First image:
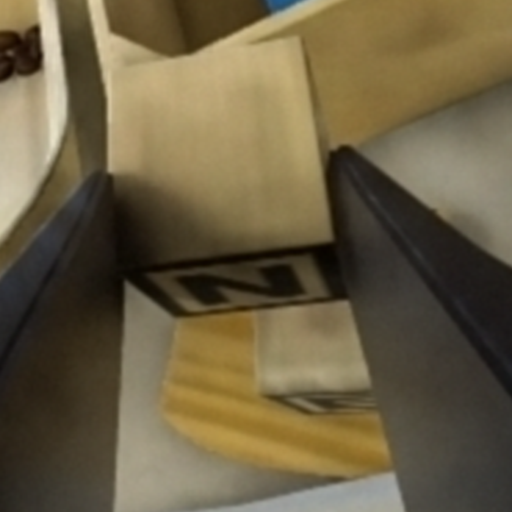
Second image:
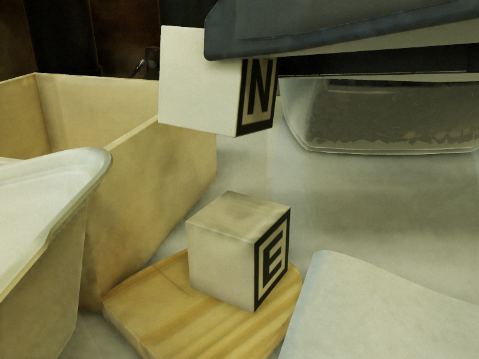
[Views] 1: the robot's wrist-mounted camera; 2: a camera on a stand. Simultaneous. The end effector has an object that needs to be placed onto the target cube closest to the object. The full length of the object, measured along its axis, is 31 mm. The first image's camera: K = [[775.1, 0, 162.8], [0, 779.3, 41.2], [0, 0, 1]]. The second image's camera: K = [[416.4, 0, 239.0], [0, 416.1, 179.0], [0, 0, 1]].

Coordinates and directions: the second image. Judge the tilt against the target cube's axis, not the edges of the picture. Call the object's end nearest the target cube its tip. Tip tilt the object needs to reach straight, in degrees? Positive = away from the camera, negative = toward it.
+9°
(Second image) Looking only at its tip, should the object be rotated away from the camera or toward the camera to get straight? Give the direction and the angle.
Away from the camera, 9°
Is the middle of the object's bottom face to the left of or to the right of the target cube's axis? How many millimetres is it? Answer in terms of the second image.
left, 7 mm
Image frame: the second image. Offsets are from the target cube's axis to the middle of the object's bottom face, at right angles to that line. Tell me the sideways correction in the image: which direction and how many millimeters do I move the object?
Right, 7 mm
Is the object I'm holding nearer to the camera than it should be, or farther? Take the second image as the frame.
It's farther than it should be.
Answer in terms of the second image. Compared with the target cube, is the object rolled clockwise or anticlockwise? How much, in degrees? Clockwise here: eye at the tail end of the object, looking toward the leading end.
anticlockwise, 3 degrees
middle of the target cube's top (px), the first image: (322, 310)
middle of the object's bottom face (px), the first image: (252, 218)
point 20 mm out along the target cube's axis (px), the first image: (289, 285)
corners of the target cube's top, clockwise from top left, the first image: (248, 244), (389, 226), (411, 388), (254, 396)
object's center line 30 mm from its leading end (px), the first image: (213, 147)
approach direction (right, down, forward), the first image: [0.45, 0.47, 0.76]
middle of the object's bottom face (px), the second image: (217, 125)
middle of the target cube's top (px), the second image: (239, 213)
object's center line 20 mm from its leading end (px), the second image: (222, 66)
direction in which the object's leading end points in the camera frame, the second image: [-0.10, 0.95, 0.29]
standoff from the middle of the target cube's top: 33 mm
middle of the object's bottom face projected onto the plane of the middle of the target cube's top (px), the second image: (219, 209)
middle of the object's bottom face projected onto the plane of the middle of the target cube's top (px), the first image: (312, 269)
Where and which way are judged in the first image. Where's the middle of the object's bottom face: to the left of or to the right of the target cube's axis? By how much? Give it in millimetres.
left, 1 mm
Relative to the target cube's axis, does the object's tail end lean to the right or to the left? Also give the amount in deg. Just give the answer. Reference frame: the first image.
right, 11 degrees
